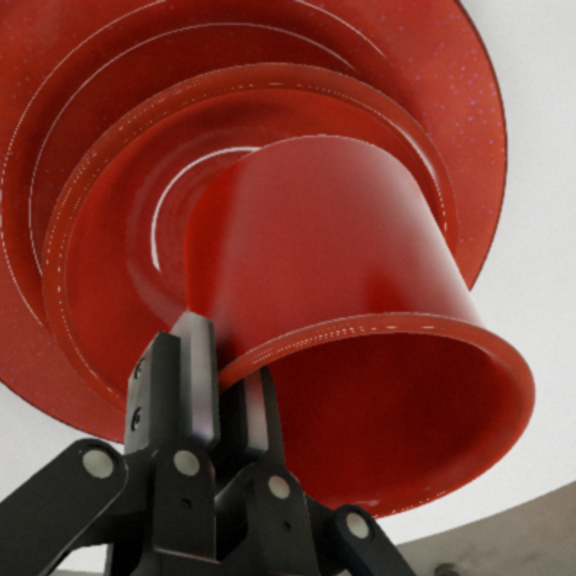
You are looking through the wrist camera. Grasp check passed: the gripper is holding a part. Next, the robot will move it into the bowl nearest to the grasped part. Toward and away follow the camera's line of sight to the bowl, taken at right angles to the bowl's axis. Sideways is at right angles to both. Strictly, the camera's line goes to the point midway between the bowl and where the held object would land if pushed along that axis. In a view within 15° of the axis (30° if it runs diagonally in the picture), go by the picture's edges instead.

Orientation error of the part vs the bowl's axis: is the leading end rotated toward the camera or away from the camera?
Toward

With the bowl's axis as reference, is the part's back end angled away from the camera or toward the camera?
Away

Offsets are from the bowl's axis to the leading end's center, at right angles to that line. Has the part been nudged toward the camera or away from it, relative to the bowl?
Toward it

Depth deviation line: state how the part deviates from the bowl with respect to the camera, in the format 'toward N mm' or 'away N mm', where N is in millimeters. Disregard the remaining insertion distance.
toward 27.2 mm

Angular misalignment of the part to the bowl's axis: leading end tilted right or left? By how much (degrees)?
Right, 11°

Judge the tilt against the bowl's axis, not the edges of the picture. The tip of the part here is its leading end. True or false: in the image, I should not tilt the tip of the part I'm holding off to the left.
False

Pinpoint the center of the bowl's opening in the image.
[258, 285]

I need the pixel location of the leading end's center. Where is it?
[303, 238]

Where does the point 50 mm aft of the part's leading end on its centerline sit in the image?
[331, 352]

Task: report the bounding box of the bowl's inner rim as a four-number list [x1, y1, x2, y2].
[62, 90, 437, 429]

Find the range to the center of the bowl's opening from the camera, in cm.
27.1 cm

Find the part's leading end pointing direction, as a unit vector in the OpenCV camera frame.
[-0.10, -0.75, 0.65]

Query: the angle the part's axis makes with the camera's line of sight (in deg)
41°

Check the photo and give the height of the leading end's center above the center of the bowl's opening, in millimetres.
30.5 mm

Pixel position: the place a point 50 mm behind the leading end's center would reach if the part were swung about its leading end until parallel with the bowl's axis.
[352, 318]

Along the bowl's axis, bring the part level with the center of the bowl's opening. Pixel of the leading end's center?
[281, 202]

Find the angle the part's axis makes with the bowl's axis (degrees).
15°
